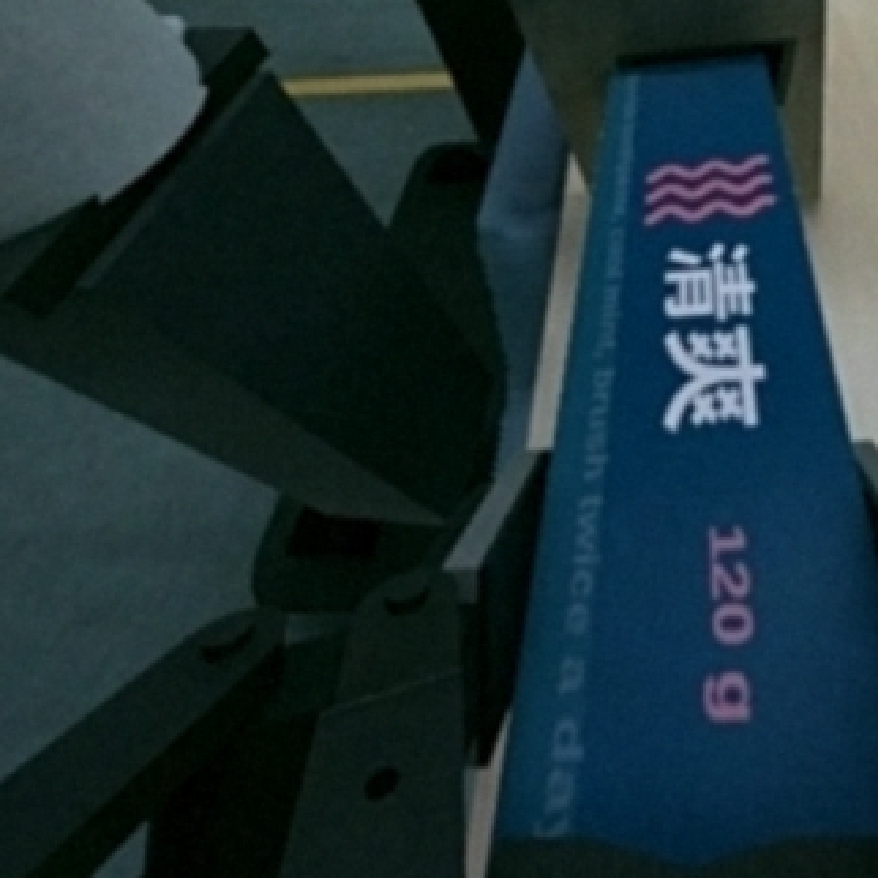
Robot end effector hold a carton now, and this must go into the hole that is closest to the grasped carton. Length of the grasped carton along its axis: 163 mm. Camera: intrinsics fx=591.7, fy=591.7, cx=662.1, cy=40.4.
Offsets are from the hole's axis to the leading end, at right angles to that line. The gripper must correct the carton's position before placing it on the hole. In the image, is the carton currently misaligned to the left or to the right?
To the left

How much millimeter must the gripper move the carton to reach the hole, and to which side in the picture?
6.4 mm to the right

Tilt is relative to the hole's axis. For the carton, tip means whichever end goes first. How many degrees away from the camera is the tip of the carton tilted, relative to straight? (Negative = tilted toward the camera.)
10°

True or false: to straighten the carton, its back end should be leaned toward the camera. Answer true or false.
false

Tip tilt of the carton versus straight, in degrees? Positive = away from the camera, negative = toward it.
+10°
